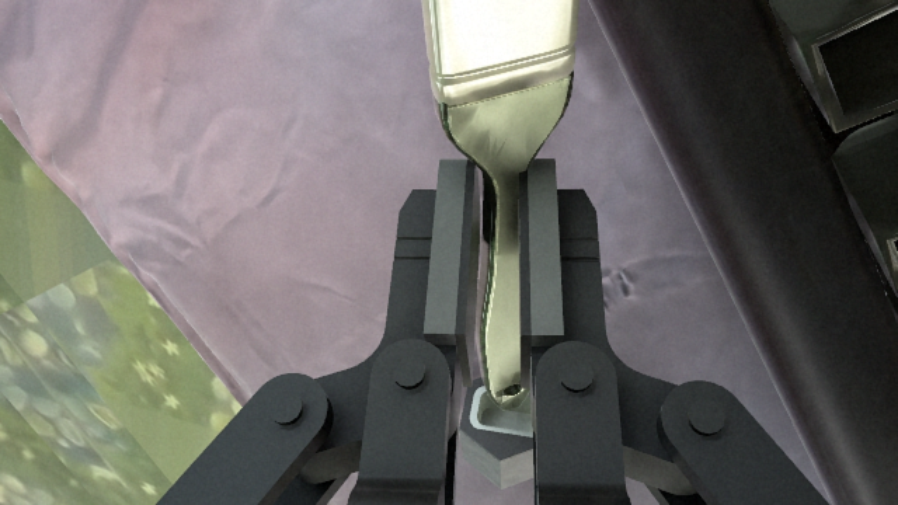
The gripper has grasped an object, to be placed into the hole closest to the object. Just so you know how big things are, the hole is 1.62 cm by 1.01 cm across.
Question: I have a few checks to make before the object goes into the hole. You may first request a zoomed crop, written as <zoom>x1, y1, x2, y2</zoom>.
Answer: <zoom>410, 270, 590, 450</zoom>
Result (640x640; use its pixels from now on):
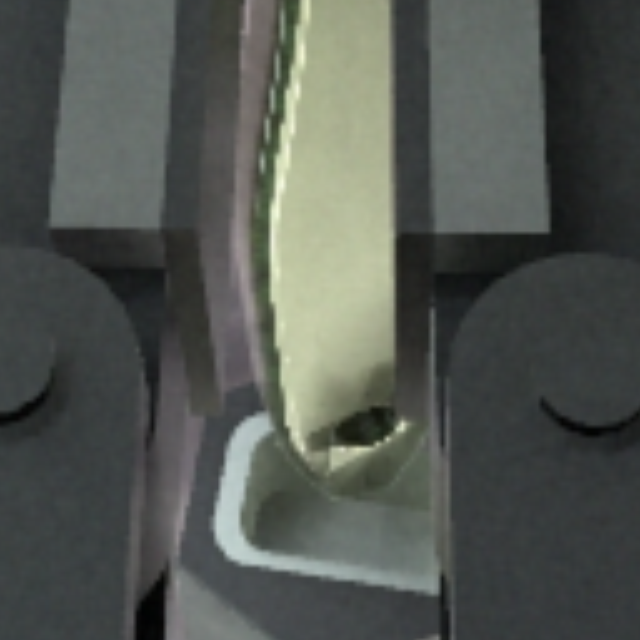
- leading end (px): [352, 464]
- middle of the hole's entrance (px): [351, 501]
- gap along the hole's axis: 2 mm
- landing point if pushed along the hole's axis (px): [352, 477]
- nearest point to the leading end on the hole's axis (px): [350, 488]
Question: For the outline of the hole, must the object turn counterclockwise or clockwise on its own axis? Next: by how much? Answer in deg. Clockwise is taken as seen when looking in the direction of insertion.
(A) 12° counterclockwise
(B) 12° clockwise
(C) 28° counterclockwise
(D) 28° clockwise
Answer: D
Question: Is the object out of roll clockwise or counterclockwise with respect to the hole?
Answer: counterclockwise
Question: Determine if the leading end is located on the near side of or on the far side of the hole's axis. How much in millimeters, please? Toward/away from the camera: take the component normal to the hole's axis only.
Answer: 2 mm to the far side
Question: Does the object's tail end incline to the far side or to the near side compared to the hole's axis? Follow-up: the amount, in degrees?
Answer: 5° to the far side
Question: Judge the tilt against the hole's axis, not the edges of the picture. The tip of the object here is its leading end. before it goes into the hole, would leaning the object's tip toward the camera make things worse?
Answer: yes
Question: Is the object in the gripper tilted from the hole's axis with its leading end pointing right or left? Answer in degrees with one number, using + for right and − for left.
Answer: 0
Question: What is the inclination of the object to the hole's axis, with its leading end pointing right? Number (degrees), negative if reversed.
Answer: 0
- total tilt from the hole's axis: 5°
